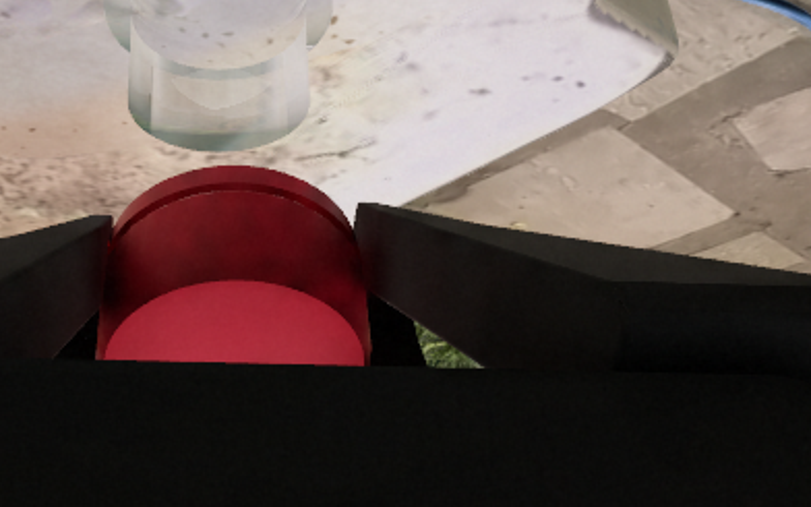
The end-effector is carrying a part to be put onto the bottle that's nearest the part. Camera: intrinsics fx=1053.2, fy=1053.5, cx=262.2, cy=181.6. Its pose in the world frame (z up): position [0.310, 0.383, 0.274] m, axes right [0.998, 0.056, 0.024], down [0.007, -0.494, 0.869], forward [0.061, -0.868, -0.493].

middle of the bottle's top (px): [219, 105]
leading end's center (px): [233, 262]
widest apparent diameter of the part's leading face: 253 px
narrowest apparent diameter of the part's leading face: 181 px
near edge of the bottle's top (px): [218, 49]
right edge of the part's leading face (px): [358, 261]
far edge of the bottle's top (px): [220, 152]
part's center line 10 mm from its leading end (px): [233, 321]
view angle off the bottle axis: 56°
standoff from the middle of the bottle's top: 24 mm
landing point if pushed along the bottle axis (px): [231, 104]
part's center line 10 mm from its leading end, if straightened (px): [233, 337]
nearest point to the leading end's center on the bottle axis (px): [220, 262]
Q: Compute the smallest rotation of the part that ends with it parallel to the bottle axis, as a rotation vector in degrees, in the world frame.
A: [20, 1, 0]
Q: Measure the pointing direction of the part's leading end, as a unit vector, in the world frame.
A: [0.01, -0.35, -0.94]
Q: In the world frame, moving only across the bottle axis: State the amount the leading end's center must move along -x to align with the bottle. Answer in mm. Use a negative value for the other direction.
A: 2
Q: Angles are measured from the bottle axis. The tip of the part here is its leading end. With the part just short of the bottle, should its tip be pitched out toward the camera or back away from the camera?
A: Out toward the camera
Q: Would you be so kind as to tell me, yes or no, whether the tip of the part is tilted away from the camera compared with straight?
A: Yes
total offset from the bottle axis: 2 mm
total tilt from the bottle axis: 20°
